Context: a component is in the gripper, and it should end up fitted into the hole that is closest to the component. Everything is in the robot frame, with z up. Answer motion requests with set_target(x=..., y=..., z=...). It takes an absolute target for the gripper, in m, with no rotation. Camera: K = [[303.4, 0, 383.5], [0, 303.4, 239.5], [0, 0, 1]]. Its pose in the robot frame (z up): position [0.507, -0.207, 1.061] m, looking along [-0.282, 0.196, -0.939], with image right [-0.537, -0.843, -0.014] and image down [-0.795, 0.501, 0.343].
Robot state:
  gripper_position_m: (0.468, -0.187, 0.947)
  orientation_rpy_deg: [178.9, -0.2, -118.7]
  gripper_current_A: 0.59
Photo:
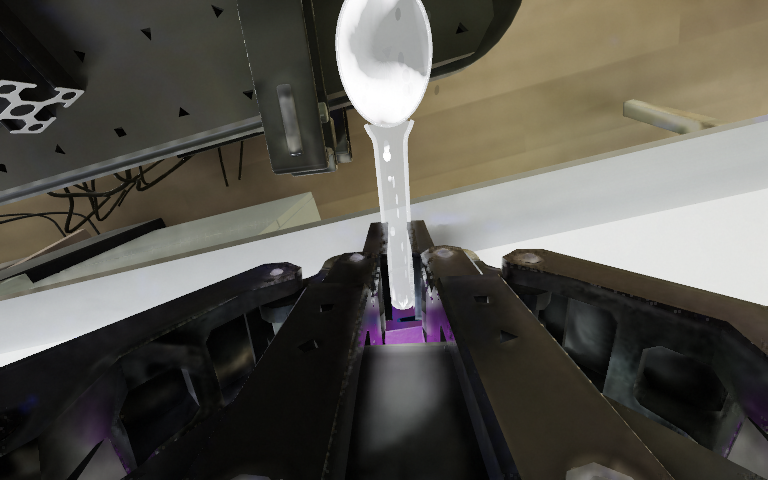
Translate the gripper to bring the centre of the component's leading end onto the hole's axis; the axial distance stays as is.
set_target(x=0.467, y=-0.190, z=0.949)
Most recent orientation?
[178.9, -0.2, -118.7]
